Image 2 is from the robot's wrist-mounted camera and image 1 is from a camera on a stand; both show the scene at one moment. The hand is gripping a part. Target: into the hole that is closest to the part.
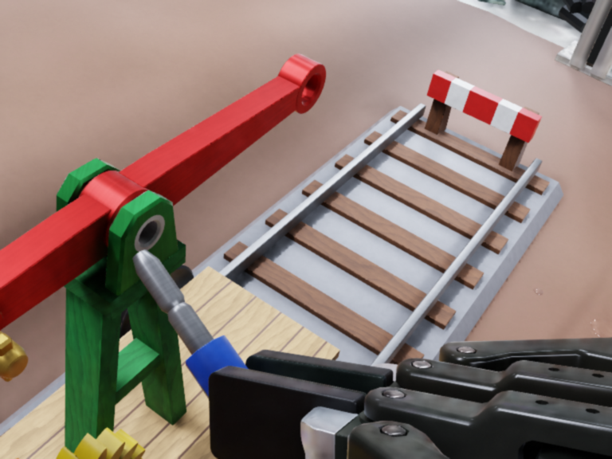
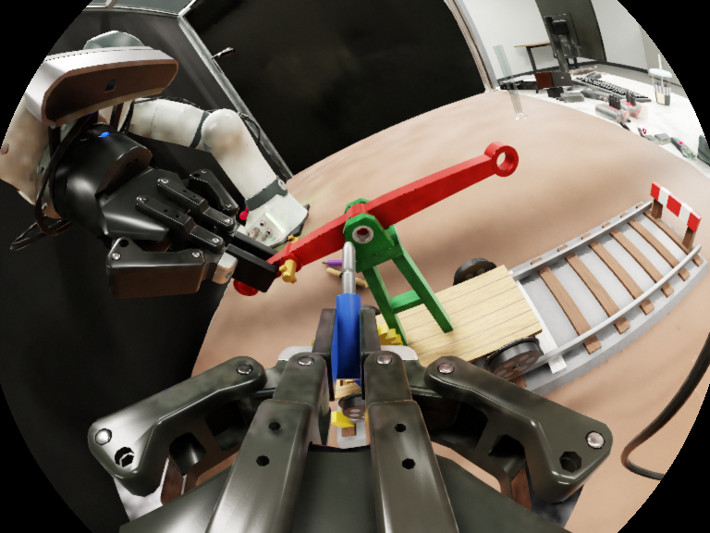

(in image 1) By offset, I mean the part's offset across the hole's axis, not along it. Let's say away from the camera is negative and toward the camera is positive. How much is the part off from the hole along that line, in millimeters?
+5.8 mm
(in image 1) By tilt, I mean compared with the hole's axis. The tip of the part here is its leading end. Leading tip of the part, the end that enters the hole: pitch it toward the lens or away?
Away
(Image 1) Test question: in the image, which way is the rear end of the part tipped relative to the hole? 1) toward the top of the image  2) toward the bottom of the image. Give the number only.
2
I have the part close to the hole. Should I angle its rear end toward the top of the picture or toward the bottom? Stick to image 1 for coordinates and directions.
Top
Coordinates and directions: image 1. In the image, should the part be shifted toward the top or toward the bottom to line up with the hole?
Toward the top
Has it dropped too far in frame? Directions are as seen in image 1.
Yes
